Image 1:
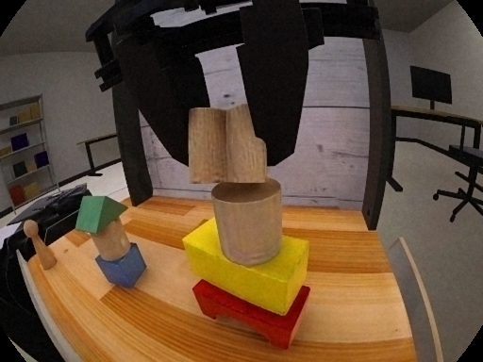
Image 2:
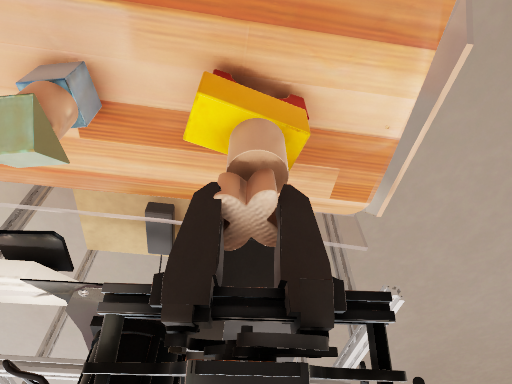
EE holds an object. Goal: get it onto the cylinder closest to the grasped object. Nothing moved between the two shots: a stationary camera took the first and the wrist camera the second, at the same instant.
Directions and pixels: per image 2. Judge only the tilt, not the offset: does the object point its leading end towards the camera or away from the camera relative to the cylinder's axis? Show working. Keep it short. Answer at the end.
Leading end at (249, 196)
20 mm back along its center line: (249, 216)
If it were straight, that would be at (249, 228)
The difference has a component of 10.1 px towards the camera
At about 1.78 px/mm, that's 10.1 / 1.78 = 5.7 mm
Its tail end leans asin(5.7 / 20) = 17° that way, so its leading end points away from the camera
=> Away
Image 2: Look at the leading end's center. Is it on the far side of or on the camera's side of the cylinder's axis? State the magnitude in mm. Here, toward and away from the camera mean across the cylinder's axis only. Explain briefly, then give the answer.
Image 2: leading end at (249, 196), cylinder at (257, 177)
Image 1: leading end at (231, 180), cylinder at (245, 187)
Let g be the gap along the axis, d the offset away from image 2's camera, and s the offset to the right in image 2
s ≈ -3.5 mm
In image 2 it looks 8.8 mm out along the axis: 0.6 g + 0.8 d + 0.01 s = 8.8
In image 1 it looks 2.7 mm out along the axis: 0.93 g - 0.36 d - 0.08 s = 2.7
Solving: g = 5.3 mm, d = 7.0 mm
=> Far side, 7.0 mm
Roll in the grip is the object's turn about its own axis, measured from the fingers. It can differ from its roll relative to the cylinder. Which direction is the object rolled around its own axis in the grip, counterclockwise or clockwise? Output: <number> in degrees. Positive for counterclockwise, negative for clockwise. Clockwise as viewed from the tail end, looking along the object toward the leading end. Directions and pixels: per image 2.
10
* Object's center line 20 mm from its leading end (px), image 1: (230, 126)
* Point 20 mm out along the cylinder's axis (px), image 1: (241, 137)
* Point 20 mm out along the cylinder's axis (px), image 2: (257, 206)
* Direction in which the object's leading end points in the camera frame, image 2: [-0.01, -0.39, 0.92]
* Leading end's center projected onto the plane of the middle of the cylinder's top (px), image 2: (249, 189)
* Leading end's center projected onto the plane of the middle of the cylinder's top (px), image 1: (233, 194)
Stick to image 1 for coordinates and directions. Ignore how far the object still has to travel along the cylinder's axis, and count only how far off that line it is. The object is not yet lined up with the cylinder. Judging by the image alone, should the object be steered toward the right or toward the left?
Toward the right
